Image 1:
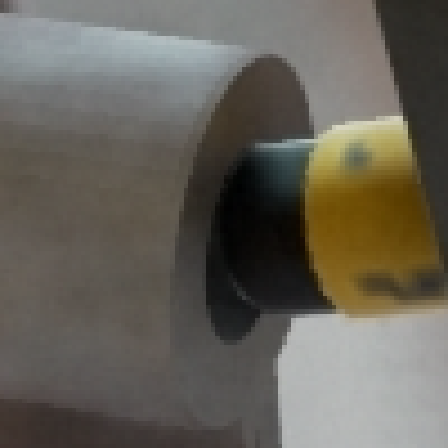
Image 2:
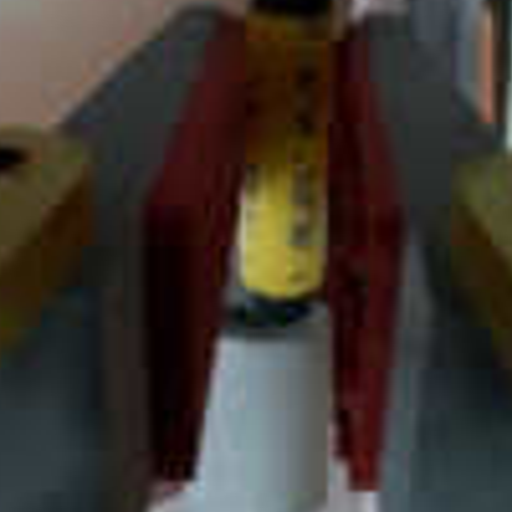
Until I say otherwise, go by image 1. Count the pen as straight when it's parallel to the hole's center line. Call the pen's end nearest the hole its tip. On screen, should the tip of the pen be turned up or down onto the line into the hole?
up

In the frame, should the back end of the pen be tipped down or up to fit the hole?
down

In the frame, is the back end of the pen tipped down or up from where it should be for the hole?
up

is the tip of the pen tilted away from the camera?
yes

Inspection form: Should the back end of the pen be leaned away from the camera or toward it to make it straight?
The back end should be leaned 8° away from the camera.

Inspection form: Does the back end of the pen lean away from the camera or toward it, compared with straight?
The back end leans 8° toward the camera.

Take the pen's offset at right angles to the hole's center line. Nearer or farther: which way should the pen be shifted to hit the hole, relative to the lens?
Farther
